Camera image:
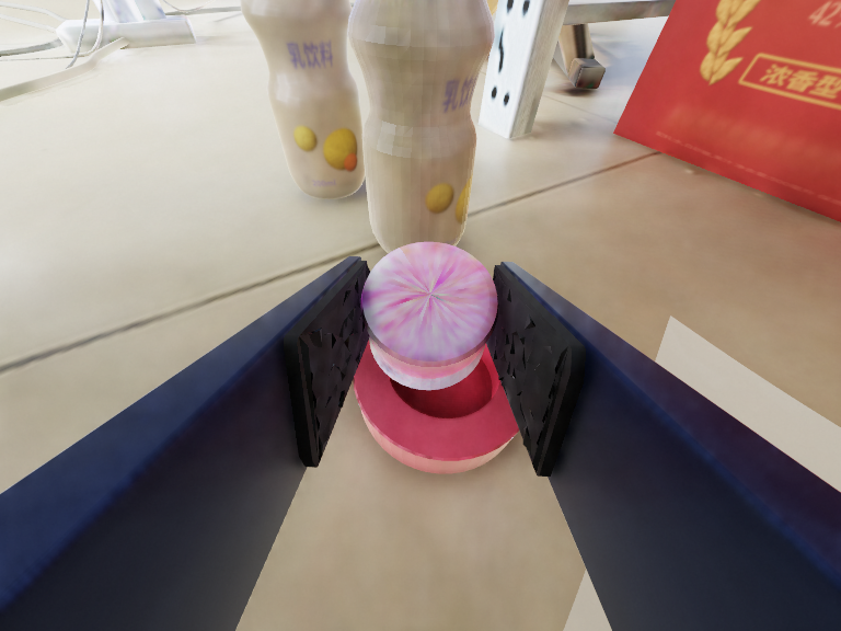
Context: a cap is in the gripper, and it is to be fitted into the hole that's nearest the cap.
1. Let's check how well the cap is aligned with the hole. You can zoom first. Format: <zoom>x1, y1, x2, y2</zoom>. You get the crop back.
<zoom>350, 250, 590, 490</zoom>
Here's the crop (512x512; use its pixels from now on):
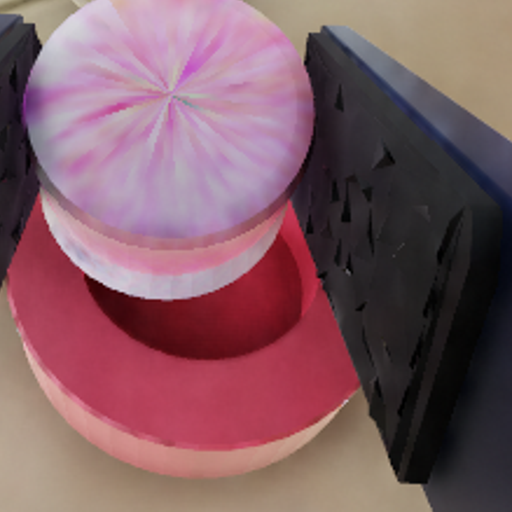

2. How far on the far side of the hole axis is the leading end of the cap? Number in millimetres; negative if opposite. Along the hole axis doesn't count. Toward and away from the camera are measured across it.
+2

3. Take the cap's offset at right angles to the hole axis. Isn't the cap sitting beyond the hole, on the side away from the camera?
Yes

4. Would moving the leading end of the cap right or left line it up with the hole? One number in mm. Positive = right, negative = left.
+7

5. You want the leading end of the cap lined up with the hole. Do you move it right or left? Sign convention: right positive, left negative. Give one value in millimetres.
+7

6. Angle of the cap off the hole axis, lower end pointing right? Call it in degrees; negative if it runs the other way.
-1

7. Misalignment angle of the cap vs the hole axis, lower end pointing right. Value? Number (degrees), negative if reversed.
-1

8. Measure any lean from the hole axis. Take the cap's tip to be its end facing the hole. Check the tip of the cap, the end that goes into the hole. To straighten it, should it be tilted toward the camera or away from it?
Toward the camera

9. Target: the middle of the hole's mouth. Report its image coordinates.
[199, 239]

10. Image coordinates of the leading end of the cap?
[164, 173]

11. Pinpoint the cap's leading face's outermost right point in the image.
[289, 189]

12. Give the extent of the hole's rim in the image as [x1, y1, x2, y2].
[78, 145, 321, 359]

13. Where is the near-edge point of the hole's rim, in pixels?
[188, 359]

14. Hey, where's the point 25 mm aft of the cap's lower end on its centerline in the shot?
[171, 95]

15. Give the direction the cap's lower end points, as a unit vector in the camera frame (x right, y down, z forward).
[-0.01, 0.42, 0.91]

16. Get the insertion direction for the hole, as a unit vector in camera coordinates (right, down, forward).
[-0.02, 0.63, 0.78]

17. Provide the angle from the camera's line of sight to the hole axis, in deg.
31°

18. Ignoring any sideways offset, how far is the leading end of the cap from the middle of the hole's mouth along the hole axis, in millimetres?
15 mm

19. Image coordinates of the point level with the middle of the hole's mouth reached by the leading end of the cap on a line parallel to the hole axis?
[160, 225]

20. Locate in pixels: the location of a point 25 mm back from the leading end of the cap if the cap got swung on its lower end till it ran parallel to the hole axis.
[172, 54]
